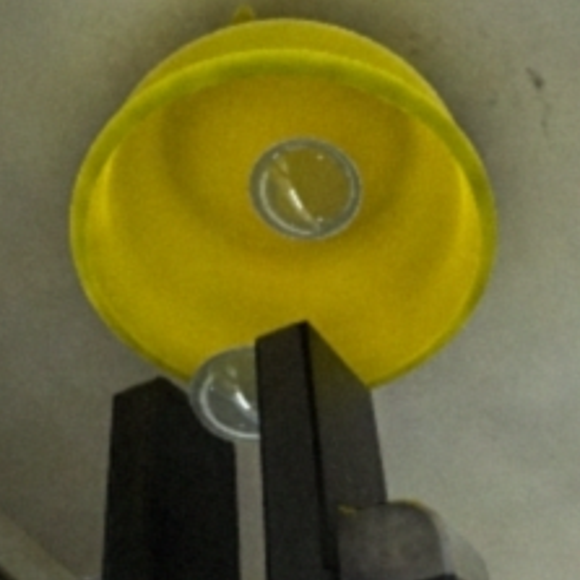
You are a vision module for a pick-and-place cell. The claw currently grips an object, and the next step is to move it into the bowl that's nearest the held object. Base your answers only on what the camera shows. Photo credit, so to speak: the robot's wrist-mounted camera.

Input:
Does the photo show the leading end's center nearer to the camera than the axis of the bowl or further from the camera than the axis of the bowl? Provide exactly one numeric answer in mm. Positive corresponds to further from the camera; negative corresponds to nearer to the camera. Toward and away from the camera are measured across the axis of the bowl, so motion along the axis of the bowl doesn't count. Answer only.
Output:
19.6
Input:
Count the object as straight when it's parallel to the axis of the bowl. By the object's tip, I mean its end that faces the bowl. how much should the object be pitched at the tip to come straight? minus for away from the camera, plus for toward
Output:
-7°
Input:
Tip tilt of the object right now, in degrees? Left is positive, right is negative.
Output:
+4°
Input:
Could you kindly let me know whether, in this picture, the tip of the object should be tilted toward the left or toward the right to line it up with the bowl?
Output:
The tip should be tilted toward the right.
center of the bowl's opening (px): (282, 261)
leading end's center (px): (257, 377)
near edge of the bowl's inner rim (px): (294, 76)
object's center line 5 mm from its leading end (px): (257, 404)
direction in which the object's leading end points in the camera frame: [-0.02, -0.67, 0.74]
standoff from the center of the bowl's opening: 3.4 mm
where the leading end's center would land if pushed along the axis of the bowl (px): (258, 361)
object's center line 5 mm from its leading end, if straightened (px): (255, 402)
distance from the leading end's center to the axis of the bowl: 19.8 mm
